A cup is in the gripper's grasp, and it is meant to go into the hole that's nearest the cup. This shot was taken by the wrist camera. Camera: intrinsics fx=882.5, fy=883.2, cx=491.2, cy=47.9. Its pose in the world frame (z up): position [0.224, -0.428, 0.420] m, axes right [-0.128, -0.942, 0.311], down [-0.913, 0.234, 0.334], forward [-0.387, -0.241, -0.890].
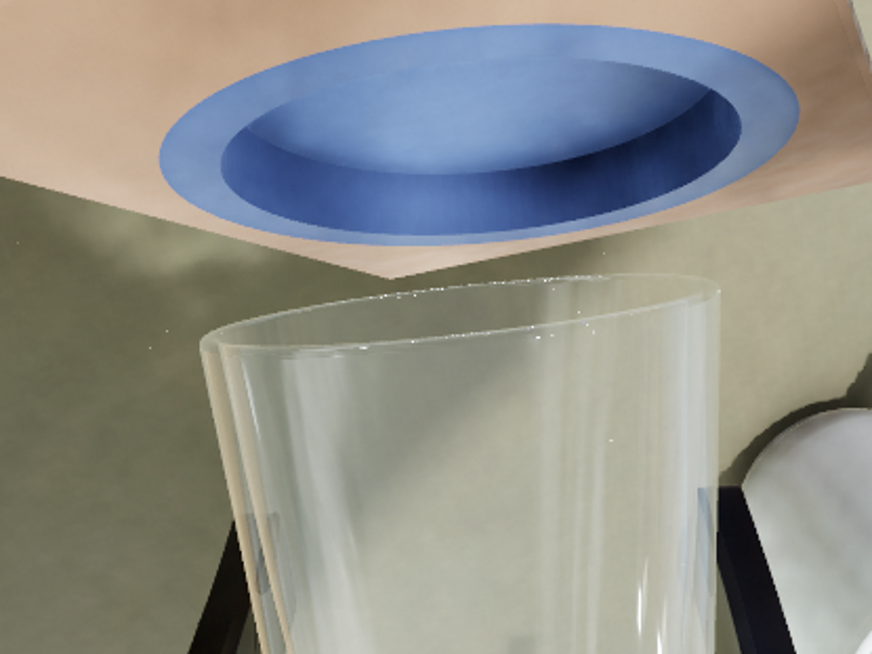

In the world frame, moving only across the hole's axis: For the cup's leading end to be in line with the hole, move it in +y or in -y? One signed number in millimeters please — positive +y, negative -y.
-4
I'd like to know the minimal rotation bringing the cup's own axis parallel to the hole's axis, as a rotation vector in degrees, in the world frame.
[0, 15, -5]
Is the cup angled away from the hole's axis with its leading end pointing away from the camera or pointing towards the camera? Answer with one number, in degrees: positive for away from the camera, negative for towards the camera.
-15
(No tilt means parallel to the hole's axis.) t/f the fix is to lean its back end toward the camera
true
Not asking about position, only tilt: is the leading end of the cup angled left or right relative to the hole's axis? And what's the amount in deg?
left, 1 deg
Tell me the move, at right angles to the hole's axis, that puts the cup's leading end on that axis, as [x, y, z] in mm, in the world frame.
[6.1, -3.5, 6.7]
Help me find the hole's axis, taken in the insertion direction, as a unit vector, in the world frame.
[0.66, -0.24, -0.72]
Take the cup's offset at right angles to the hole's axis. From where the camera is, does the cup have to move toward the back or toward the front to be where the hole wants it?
front
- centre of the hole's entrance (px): x=484, y=168
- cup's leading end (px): x=463, y=303
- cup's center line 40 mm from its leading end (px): x=489, y=591
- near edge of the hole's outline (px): x=481, y=59
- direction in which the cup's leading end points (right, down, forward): [-0.10, -0.98, 0.19]
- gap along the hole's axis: 18 mm
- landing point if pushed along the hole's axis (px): x=455, y=187
